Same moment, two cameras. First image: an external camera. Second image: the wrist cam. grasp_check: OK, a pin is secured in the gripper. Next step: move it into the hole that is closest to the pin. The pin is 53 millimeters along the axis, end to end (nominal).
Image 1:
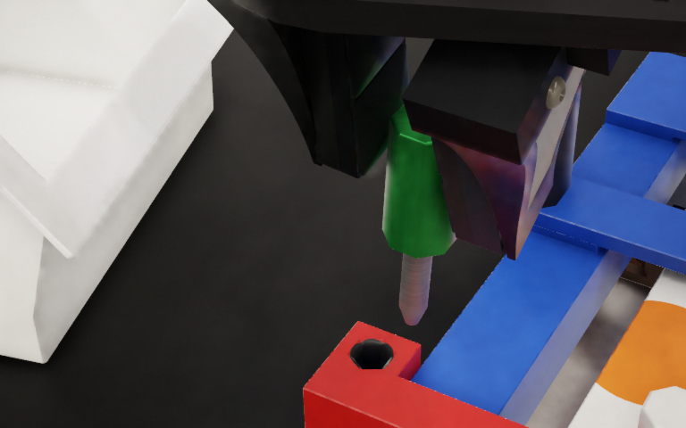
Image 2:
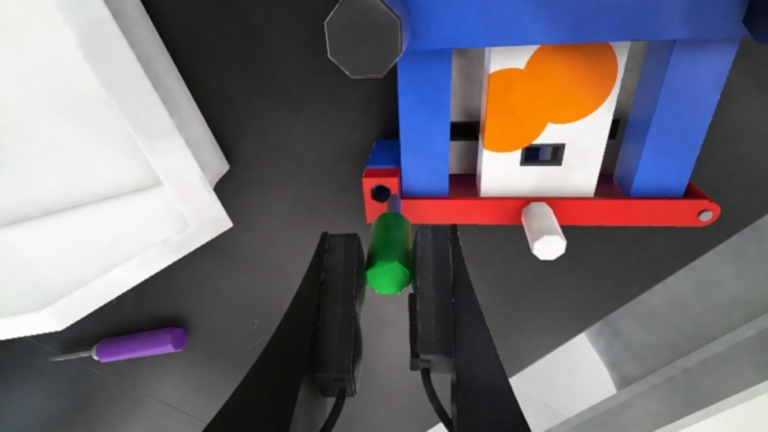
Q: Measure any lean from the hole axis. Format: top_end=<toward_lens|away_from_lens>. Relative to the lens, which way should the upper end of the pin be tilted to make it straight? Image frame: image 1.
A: top_end=away_from_lens

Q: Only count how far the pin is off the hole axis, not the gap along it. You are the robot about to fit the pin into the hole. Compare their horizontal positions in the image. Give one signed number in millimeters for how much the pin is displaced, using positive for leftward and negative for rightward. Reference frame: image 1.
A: -8 mm

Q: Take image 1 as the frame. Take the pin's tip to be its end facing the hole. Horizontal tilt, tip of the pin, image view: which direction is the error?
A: Left

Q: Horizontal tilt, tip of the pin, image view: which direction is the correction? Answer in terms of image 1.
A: Right

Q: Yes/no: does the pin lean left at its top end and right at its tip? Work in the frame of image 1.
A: no
